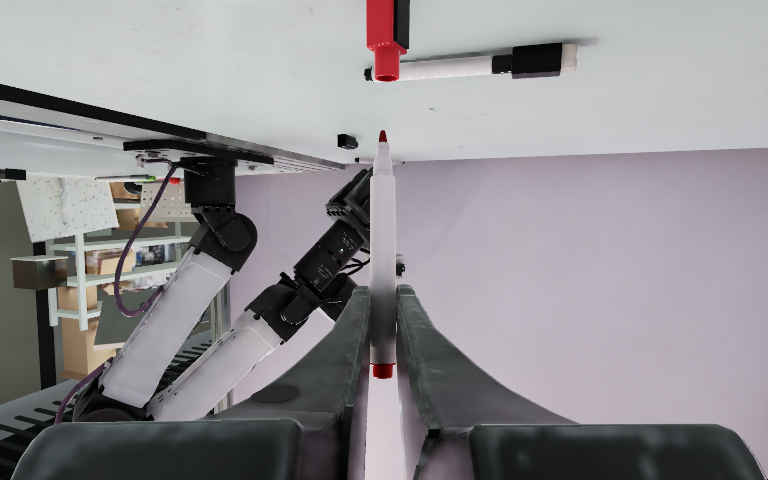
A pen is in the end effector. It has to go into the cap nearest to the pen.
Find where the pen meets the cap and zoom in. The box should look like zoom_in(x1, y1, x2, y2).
zoom_in(300, 60, 460, 220)
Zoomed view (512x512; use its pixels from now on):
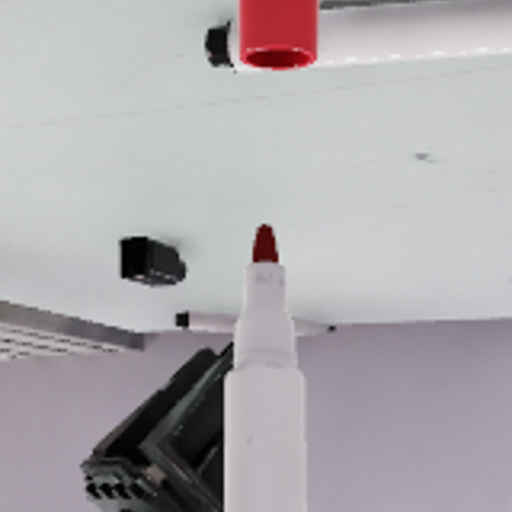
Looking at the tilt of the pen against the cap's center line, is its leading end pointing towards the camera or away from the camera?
away
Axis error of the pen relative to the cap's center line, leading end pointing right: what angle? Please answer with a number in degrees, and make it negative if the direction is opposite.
0
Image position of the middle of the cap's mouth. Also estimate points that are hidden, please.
(278, 58)
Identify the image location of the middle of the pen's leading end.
(265, 226)
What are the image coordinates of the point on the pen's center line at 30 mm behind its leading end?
(265, 477)
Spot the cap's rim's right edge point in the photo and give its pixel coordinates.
(310, 58)
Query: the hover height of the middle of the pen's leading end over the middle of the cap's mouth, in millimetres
19.1 mm
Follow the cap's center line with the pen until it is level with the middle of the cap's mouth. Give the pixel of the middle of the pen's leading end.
(265, 58)
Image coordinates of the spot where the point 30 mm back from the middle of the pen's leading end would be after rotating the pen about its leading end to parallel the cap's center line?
(264, 483)
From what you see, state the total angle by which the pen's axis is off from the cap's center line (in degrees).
13°
